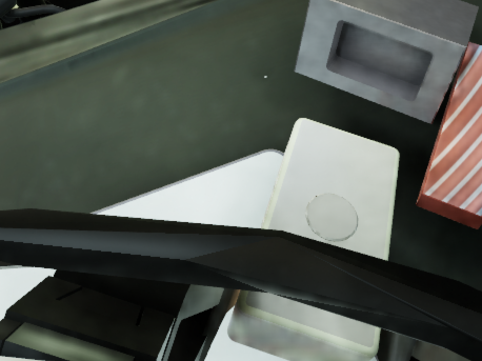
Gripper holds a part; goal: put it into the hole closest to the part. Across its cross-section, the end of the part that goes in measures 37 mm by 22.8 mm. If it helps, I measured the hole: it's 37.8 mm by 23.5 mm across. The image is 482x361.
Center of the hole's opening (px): (376, 61)
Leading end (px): (341, 150)
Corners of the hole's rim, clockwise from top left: (338, 18), (434, 53), (414, 102), (325, 69)
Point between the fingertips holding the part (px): (308, 291)
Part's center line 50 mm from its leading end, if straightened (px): (287, 254)
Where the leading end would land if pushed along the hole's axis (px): (369, 95)
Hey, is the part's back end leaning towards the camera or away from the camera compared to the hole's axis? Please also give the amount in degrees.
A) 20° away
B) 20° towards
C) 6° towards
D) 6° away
D
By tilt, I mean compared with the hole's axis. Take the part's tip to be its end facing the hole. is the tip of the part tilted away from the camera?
no
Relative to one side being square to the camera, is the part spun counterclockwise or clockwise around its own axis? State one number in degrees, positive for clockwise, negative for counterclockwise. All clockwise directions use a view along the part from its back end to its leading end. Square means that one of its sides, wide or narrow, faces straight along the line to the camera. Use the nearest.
8
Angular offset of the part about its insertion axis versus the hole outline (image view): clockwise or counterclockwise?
clockwise
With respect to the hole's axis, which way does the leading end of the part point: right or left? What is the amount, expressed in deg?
Left, 10°
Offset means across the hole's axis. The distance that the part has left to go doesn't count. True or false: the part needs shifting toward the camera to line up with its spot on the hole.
True
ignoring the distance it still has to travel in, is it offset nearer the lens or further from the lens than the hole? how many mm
further from the lens, 15.7 mm
